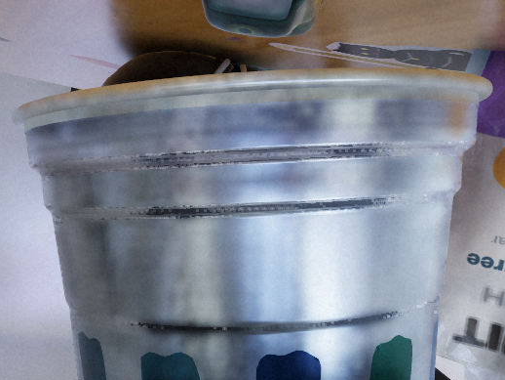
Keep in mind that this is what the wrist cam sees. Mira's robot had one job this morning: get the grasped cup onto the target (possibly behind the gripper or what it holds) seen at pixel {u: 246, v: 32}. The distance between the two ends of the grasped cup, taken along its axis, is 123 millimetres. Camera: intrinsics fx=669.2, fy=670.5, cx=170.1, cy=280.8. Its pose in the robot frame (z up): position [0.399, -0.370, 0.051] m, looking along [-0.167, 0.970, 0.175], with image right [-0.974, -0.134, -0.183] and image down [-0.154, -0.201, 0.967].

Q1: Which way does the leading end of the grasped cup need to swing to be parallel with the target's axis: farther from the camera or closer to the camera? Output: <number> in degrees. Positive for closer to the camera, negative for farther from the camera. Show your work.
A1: If it were straight, the grasped cup would be seen about 84° from end-on
It's seen about 84° from end-on
Its tail end leans 84 - 84 = 0°
Answer: 0
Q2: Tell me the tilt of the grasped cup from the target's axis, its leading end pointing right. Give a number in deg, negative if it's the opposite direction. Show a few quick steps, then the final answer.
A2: Leading end at (242,104)
50 mm back along its center line: (248,333)
If it were straight, that would be at (197,328)
The difference has a component of 50.8 px right
At about 4.46 px/mm, that's 50.8 / 4.46 = 11.4 mm
Its tail end leans asin(11.4 / 50) = 13° that way, so its leading end points left
Answer: -13
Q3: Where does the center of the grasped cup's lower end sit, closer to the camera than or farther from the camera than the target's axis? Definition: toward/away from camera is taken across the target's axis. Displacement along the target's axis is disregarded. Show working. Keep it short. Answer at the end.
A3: Leading end at (242,104), target at (246,32)
Gap along the axis ≈ 14.9 mm
Pushed straight on, it lands at (256,31)
Its miss has a component of 2.1 px closer to the camera
Scale that way ≈ 0.98 px/mm
Offset = 2.1 / 0.98 = 2.1 mm
Answer: closer
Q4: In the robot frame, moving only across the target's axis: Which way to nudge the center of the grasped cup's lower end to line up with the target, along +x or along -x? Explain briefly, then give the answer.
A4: Move right ≈ -2.2 mm, along [-0.98, -0.22, 0.00]
Move farther from the camera ≈ 2.1 mm, along [-0.22, 0.98, 0.00]
x: -2.2 × -0.98 + 2.1 × -0.22 = 1.7 mm
Answer: +x
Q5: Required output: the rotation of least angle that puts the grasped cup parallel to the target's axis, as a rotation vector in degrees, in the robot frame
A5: [-3, 13, 0]
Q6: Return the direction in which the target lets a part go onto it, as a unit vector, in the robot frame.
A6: [0.00, 0.00, -1.00]
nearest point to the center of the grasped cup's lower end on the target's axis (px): (232,103)
